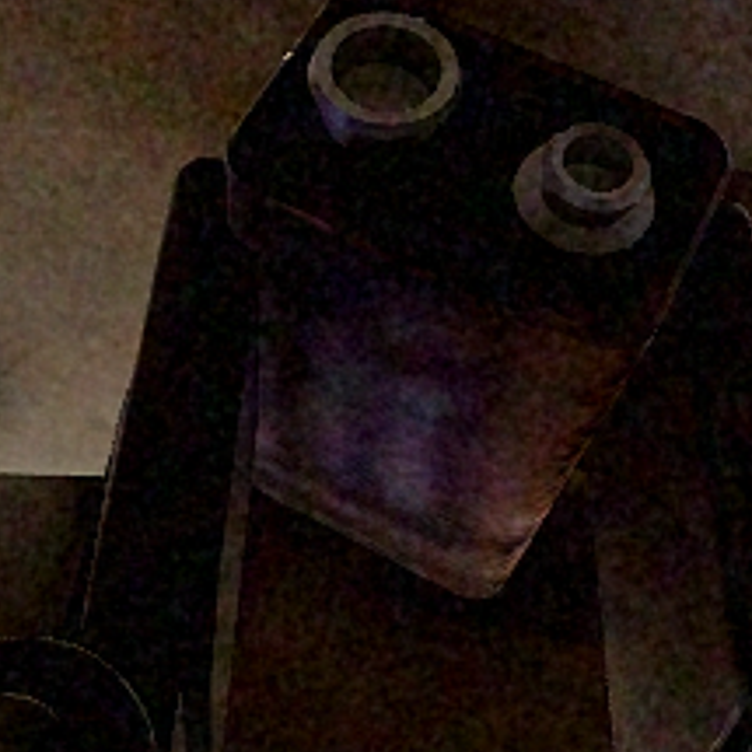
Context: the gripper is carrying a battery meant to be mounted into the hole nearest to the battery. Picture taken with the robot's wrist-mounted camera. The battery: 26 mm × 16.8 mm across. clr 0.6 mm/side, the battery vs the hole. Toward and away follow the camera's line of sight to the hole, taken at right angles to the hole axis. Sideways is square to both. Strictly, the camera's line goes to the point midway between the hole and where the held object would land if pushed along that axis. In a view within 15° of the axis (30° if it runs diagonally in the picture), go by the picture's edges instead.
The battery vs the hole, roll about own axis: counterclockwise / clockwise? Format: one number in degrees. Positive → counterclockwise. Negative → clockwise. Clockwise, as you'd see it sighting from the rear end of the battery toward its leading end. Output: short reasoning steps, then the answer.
Across its leading end, its midline runs from (267, 399) to (529, 532)
Matched to the hole, that would run from (253, 431) to (540, 497)
So it's rolled about 15° clockwise
So: -15
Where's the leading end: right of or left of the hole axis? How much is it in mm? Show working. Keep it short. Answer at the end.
Leading end at (395, 464), hole at (539, 545)
Gap along the axis ≈ 13.9 mm
Pushed straight in, it lands at (380, 521)
Its miss has a component of 155.3 px left
Scale that way ≈ 10.32 px/mm
Offset = 155.3 / 10.32 = 15.0 mm
So: Left, 15.0 mm
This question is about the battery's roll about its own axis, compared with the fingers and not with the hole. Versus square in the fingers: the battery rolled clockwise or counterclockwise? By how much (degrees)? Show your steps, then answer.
Across its leading end, its midline runs from (267, 399) to (529, 532)
Square in the fingers, that would run from (249, 450) to (541, 478)
So it's rolled about 24° clockwise
So: Clockwise, 24°
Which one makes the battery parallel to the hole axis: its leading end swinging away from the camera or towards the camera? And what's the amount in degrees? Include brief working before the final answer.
If it were straight, the battery would be seen about 25° from end-on
It's seen about 24° from end-on
Its rear end leans 25 - 24 = 1° towards the camera, so its leading end points away from the camera
So: Towards, 1°
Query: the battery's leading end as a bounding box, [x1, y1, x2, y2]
[221, 329, 567, 614]
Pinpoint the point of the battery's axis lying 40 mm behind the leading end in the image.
(467, 199)
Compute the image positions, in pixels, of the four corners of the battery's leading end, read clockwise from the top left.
(311, 329), (567, 455), (488, 614), (221, 473)
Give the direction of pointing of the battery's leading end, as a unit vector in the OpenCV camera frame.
[-0.01, 0.45, 0.89]
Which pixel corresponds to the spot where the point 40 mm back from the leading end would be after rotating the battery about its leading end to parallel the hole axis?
(465, 192)
